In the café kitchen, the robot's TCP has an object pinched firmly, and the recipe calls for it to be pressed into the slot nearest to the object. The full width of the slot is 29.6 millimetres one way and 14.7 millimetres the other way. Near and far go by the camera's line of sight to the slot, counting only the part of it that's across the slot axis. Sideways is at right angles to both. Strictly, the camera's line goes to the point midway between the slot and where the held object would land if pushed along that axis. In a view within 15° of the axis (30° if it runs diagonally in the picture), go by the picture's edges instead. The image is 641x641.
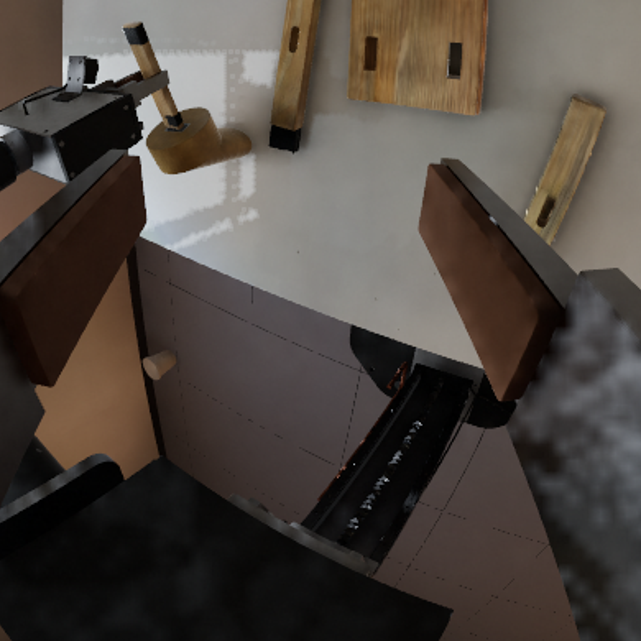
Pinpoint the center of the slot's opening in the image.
[177, 127]

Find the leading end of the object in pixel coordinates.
[175, 126]

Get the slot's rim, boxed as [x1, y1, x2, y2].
[166, 123, 188, 131]

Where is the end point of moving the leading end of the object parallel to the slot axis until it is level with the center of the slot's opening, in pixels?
[176, 128]

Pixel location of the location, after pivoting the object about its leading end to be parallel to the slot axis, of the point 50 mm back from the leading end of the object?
[156, 90]

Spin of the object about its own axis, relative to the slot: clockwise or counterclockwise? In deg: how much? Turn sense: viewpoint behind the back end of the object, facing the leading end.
Hard to tell from this view: probably between 13° clockwise and 22° counterclockwise. A closer look or another angle would help.

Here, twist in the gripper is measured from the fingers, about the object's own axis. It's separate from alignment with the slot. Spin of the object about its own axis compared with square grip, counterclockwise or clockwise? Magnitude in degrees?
Can't tell exactly from this view: probably between 17° clockwise and 18° counterclockwise. I'd look again from closer, or from another side.

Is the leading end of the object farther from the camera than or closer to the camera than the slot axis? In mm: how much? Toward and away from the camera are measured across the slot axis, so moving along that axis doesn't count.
Unclear from this view: somewhere between 16 mm closer and 4 mm farther. A closer look or another angle would help.

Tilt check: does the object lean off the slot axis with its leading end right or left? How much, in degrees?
left, 3°

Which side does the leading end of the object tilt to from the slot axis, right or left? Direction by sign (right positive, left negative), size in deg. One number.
-3

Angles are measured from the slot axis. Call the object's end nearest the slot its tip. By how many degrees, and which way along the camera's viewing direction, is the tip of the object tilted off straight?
8° away from the camera
